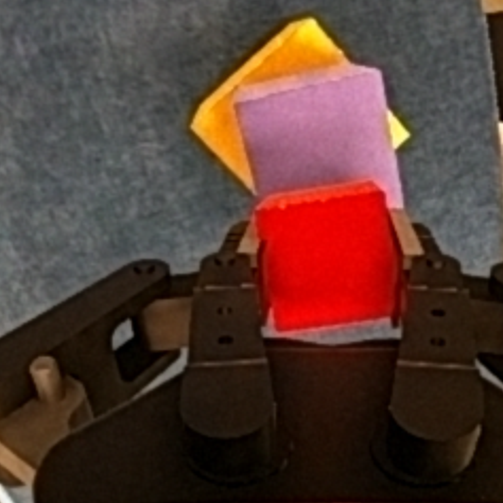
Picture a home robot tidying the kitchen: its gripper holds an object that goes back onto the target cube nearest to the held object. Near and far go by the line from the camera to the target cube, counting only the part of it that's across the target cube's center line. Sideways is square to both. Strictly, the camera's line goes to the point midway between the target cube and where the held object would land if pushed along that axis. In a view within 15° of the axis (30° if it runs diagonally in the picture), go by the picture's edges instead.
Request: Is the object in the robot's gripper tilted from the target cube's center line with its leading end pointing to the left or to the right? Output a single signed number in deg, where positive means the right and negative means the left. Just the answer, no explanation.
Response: +4
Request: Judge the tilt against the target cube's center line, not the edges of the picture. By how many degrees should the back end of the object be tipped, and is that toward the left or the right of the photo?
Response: 4°, toward the right.
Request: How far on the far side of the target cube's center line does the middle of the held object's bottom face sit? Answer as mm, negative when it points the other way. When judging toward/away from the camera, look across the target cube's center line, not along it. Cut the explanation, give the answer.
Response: +22
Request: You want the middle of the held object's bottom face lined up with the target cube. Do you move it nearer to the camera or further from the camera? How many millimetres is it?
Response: 22 mm nearer
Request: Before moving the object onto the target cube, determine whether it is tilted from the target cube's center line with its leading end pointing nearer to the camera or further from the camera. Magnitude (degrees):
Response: 16° further
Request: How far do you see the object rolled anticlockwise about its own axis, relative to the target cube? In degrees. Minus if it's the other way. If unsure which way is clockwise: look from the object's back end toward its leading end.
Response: -4
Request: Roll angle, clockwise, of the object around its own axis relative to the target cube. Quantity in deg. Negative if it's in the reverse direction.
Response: +4
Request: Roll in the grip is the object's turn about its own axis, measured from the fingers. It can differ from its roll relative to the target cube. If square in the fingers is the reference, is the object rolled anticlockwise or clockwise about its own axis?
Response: anticlockwise
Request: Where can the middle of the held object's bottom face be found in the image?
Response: (329, 239)
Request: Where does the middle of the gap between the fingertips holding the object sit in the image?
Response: (329, 243)
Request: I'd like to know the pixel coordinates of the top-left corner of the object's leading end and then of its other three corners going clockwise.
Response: (268, 195), (373, 179), (387, 280), (286, 295)
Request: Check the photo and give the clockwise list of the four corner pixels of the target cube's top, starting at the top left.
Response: (232, 103), (380, 68), (404, 206), (268, 243)
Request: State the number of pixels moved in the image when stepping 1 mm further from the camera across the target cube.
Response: 2.8
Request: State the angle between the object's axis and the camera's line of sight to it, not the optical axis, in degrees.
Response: 12
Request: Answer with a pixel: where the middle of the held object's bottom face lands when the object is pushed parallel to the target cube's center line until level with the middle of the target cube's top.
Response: (323, 228)
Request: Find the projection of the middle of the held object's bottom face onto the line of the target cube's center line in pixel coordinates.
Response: (329, 165)
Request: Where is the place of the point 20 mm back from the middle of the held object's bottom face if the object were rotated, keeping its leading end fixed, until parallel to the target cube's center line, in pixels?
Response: (342, 265)
